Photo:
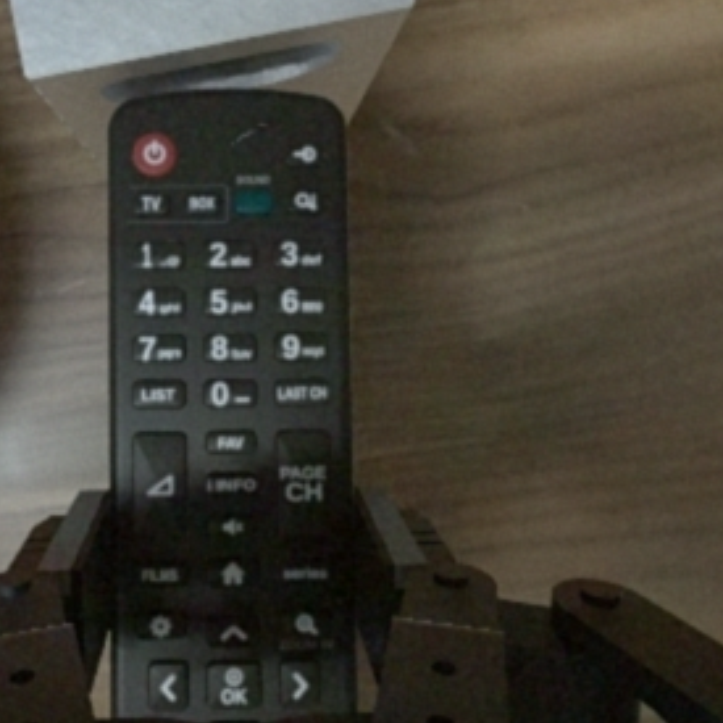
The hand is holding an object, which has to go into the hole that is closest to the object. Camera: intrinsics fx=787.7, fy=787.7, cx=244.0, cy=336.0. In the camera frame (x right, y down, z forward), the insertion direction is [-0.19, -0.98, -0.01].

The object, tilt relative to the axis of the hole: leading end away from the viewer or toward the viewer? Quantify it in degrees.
away, 1 deg
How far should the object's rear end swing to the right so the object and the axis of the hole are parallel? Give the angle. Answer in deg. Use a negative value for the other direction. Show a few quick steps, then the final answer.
Leading end at x=227, y=94
50 mm back along its center line: x=230, y=355
If it were straight, that would be at x=276, y=350
The difference has a component of 46.1 px to the left
At about 5.2 px/mm, that's 46.1 / 5.2 = 8.9 mm
Its rear end leans asin(8.9 / 50) = 10° that way, so its leading end points to the right
So: +10
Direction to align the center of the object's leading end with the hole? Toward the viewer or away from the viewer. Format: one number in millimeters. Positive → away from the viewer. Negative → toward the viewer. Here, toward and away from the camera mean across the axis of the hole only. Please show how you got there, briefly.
Leading end at x=227, y=94, hole at x=221, y=78
Gap along the axis ≈ 4.0 mm
Pushed straight in, it lands at x=223, y=74
Its miss has a component of 3.5 px toward the viewer
Scale that way ≈ 1.65 px/mm
Offset = 3.5 / 1.65 = 2.1 mm
So: +2.1
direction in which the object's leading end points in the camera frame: [-0.01, -1.00, 0.00]
